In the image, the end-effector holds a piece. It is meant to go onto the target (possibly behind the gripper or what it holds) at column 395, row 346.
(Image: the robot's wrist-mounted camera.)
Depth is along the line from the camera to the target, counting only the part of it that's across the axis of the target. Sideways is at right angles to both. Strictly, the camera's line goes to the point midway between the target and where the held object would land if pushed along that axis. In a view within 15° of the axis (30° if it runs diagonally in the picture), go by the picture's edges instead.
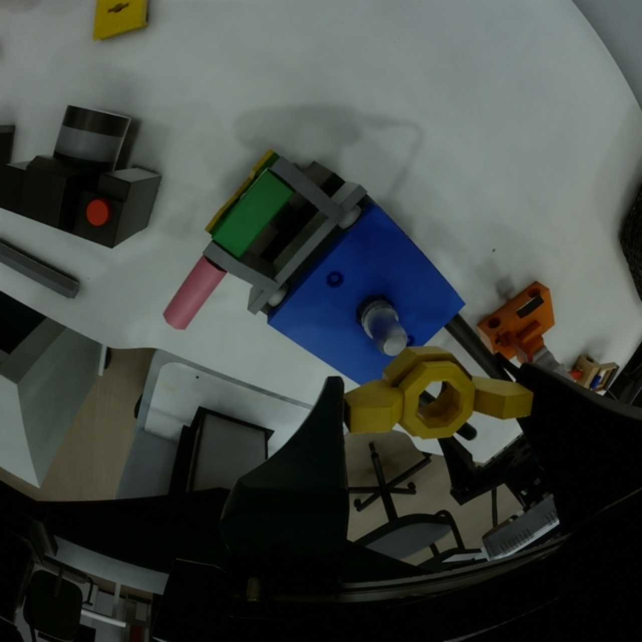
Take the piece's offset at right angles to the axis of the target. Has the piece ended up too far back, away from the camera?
Yes
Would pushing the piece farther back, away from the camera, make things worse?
Yes
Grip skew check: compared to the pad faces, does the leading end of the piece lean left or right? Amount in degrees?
1° left
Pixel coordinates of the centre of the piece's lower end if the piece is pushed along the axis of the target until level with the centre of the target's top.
[400, 351]
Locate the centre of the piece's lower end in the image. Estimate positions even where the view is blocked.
[419, 384]
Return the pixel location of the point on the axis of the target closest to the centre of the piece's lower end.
[414, 378]
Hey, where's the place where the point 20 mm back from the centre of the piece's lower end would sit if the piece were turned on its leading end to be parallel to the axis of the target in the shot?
[437, 415]
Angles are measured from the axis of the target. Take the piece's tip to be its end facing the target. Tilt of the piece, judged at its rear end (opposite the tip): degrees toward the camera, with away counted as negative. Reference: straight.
25°
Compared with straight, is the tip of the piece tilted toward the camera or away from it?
The tip is tilted 25° away from the camera.
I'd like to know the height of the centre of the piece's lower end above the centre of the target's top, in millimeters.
25.6
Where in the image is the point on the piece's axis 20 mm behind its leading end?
[434, 398]
